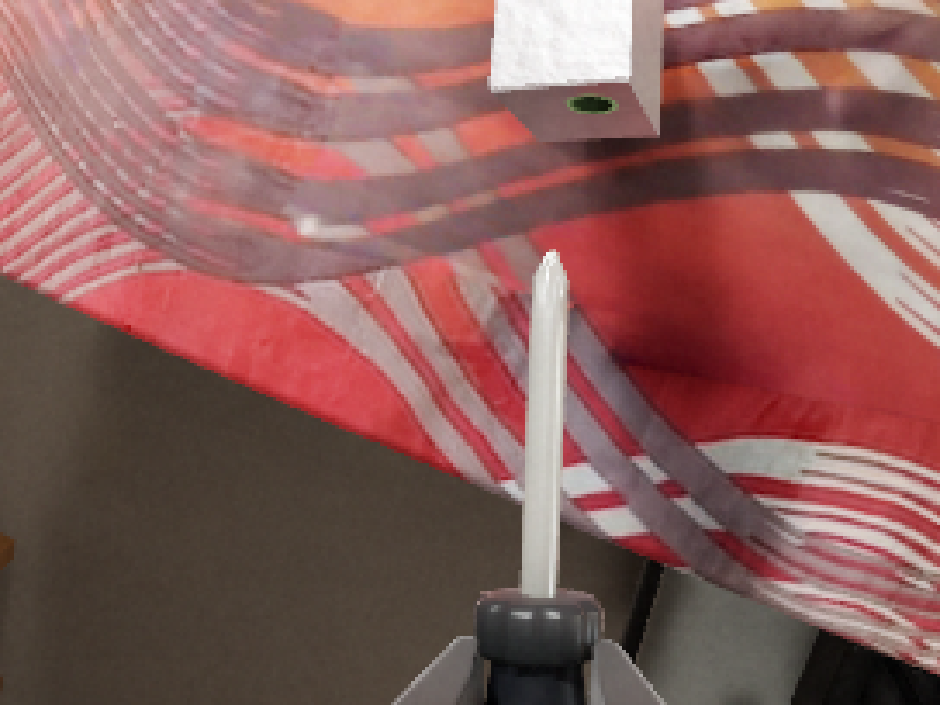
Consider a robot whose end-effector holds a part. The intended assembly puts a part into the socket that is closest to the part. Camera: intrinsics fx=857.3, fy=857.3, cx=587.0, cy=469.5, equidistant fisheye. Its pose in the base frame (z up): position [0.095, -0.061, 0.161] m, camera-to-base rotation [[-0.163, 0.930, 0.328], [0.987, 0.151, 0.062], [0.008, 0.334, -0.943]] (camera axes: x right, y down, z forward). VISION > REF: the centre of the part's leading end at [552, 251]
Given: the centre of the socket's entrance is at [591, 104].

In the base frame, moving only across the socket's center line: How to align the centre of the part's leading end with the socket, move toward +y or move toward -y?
+y

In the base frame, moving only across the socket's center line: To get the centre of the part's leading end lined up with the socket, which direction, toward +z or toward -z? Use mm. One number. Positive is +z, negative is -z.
-3.6
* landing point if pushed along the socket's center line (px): [561, 93]
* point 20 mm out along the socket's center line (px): [585, 240]

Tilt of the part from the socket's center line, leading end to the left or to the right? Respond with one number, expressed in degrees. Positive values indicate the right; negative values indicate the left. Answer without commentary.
0

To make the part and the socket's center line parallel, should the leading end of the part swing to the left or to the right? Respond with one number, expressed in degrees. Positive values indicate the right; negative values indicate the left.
0
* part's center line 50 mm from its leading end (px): [536, 632]
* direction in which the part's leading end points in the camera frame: [0.04, -1.00, -0.04]

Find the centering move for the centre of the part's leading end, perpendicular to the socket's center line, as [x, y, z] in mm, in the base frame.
[0.6, 4.4, -3.6]

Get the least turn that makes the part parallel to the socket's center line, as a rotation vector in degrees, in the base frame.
[0, 0, 0]
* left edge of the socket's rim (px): [570, 103]
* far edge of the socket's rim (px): [591, 112]

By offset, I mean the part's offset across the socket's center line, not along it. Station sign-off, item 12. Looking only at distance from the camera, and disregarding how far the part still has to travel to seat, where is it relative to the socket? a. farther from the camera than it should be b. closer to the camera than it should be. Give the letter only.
b
